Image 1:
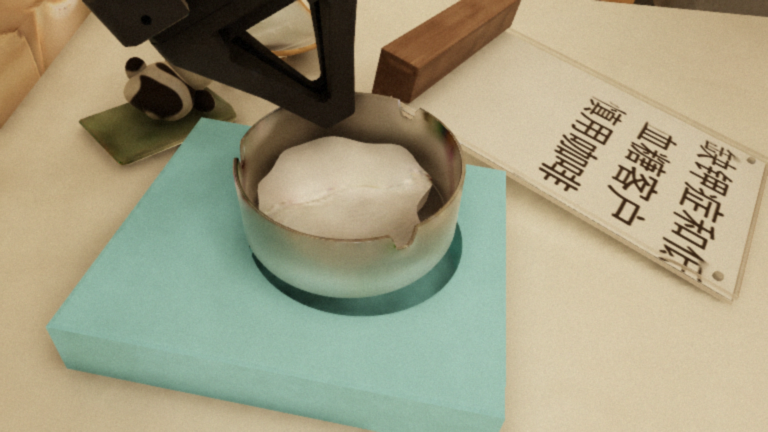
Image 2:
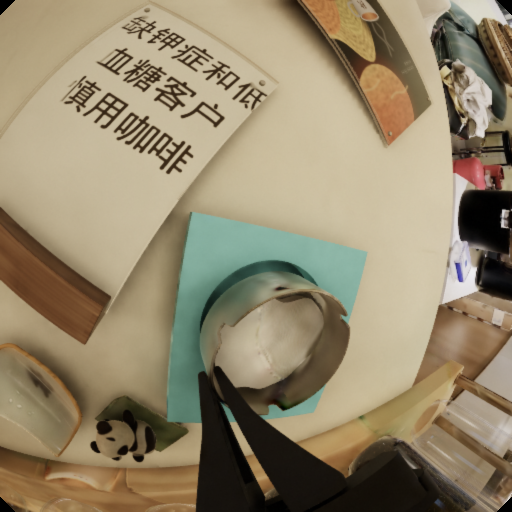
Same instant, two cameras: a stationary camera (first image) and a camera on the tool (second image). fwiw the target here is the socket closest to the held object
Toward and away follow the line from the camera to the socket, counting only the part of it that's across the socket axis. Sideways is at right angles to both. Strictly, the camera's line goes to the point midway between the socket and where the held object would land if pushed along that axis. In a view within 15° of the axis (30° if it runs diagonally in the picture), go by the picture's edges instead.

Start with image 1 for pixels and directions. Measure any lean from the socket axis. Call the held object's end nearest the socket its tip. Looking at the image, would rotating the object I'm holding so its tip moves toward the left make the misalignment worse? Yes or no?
No
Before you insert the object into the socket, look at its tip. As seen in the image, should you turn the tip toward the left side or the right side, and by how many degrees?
The left side, 3 degrees
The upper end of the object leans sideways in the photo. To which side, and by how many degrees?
Left, 3°
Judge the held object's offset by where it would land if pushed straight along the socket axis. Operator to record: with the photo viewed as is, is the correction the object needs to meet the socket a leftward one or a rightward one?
Rightward
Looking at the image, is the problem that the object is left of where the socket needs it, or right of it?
It's left of it.
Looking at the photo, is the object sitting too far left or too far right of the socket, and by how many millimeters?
Too far left, 2.8 mm
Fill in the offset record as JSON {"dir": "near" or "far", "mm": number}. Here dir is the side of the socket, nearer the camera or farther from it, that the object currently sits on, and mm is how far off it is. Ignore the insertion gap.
{"dir": "far", "mm": 2.6}
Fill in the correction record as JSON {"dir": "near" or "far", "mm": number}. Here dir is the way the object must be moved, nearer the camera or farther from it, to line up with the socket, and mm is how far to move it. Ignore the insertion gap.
{"dir": "near", "mm": 2.6}
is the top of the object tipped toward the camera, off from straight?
yes
